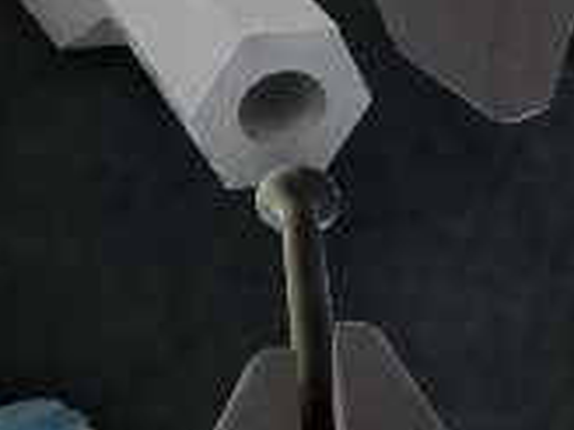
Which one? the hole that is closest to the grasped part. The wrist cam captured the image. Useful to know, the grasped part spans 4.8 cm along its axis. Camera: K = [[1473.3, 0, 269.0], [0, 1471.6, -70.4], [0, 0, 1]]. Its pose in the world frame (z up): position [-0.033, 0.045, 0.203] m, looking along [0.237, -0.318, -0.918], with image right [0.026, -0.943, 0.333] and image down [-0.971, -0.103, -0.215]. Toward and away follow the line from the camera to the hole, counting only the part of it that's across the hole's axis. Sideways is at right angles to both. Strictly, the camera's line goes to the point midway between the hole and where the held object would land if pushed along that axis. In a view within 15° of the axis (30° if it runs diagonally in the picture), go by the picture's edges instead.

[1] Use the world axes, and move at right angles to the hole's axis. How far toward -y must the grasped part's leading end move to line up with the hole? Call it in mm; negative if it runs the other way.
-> -2.2

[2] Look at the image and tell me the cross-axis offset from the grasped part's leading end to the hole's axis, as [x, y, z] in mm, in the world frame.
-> [6.5, 2.2, 4.4]

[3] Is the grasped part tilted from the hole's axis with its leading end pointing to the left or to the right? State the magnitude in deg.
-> right, 17°

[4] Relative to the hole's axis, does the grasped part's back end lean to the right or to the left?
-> left

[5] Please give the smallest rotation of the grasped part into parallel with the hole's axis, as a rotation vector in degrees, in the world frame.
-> [18, 3, 12]

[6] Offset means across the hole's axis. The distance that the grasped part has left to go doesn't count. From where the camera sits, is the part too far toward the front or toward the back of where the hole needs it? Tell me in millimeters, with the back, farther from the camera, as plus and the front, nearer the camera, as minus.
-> +7.0 mm

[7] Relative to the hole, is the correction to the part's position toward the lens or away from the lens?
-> Toward the lens

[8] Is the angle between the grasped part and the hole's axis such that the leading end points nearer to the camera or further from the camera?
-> further

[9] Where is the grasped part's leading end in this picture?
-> (297, 194)

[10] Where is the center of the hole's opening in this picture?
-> (283, 108)

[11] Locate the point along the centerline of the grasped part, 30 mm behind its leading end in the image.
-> (305, 391)

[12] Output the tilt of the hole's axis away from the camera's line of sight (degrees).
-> 36°

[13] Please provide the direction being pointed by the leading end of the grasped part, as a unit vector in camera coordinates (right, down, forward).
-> [0.00, -0.34, 0.94]

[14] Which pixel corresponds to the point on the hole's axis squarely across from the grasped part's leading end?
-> (293, 122)

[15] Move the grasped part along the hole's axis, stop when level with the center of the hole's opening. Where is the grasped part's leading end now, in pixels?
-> (287, 180)
